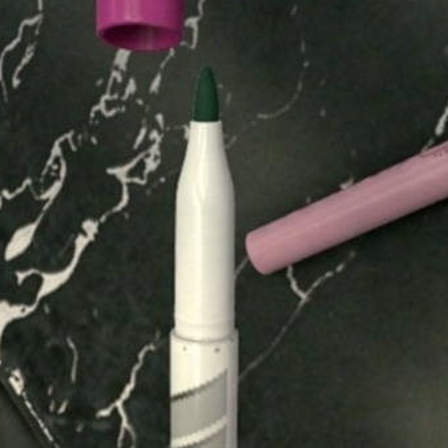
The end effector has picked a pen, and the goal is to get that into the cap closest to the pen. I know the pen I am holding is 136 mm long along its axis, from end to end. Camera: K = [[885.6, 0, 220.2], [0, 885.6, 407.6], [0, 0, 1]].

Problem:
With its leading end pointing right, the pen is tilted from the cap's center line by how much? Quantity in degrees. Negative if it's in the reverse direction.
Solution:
-1
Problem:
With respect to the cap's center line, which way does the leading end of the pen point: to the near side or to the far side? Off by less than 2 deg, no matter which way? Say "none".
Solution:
near side
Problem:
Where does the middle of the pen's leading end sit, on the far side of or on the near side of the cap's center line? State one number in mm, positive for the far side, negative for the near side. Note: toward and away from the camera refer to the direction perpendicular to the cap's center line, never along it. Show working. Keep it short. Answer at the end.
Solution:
Leading end at (206, 66), cap at (140, 37)
Gap along the axis ≈ 2.1 mm
Pushed straight in, it lands at (206, 49)
Its miss has a component of 9.0 px to the far side
Scale that way ≈ 2.64 px/mm
Offset = 9.0 / 2.64 = 3.4 mm
So: 3.4
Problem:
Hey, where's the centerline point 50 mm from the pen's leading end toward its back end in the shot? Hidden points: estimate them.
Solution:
(203, 418)
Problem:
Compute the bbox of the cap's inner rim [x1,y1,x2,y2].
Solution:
[102, 24, 176, 49]
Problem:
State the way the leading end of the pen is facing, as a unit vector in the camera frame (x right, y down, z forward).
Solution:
[0.01, -0.92, -0.39]
